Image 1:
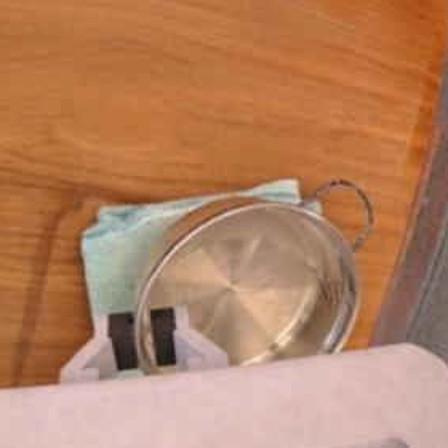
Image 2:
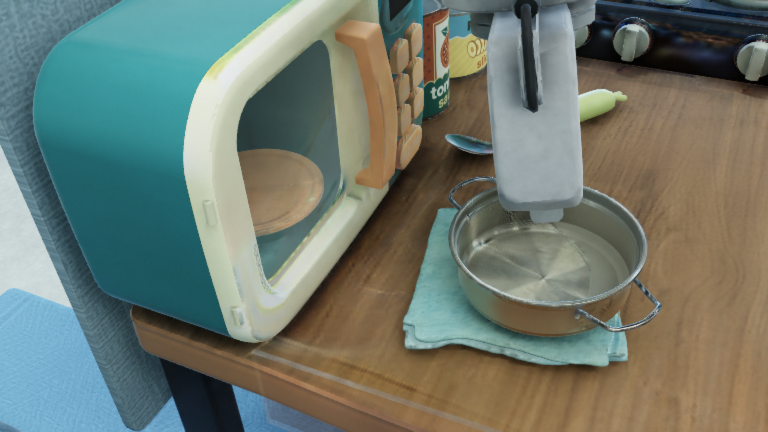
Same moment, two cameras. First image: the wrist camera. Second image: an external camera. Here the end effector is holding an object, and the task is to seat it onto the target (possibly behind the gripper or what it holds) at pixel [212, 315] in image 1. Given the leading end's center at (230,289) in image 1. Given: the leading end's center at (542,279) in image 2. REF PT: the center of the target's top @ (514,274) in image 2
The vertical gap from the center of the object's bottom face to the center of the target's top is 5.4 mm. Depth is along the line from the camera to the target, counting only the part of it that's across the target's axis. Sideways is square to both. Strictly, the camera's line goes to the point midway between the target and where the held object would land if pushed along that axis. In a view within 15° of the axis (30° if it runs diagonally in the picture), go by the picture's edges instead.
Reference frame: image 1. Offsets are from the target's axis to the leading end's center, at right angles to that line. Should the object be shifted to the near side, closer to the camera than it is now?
No

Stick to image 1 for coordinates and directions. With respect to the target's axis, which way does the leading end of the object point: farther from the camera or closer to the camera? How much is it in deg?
Closer, 1 degree
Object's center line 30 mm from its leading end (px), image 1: (255,321)
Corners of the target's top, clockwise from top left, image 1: (82,220), (323,194), (306,383), (109,424)
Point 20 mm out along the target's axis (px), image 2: (517,247)
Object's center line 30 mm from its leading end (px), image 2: (546,236)
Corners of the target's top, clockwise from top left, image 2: (435,204), (614,222), (617,365), (399,335)
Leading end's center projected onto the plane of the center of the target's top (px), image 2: (541,286)
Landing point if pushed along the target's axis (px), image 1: (226,284)
